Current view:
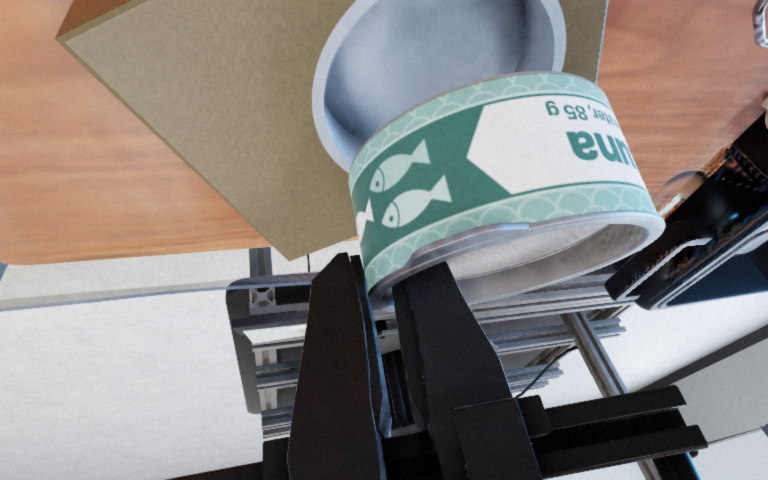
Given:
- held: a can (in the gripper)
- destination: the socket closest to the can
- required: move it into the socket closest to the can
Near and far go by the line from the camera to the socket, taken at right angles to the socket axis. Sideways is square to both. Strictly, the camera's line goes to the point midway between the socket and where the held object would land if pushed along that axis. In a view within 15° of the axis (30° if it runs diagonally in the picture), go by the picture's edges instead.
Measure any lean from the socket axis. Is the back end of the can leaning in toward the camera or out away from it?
away
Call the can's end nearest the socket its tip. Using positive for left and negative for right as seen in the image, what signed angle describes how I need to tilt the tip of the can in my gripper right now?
9°
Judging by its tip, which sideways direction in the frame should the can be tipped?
Left
